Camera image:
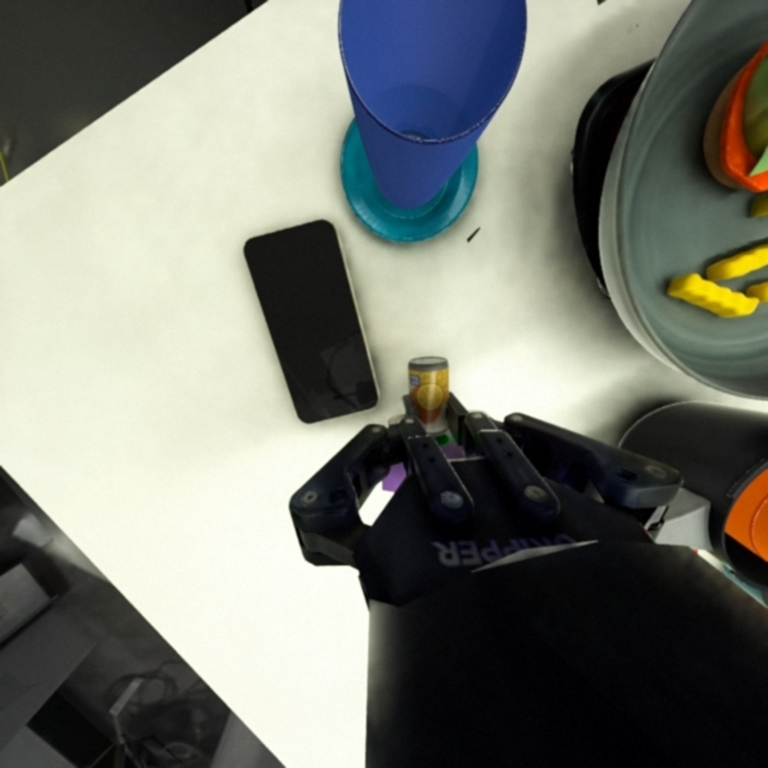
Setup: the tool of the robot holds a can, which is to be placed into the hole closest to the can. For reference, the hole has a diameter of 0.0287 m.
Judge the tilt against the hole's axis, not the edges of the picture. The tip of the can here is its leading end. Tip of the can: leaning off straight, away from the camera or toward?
Away

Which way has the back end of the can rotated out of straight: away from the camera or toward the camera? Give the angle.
Toward the camera, 7°

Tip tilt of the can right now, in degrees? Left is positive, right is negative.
-4°

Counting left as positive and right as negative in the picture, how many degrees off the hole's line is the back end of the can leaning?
4°
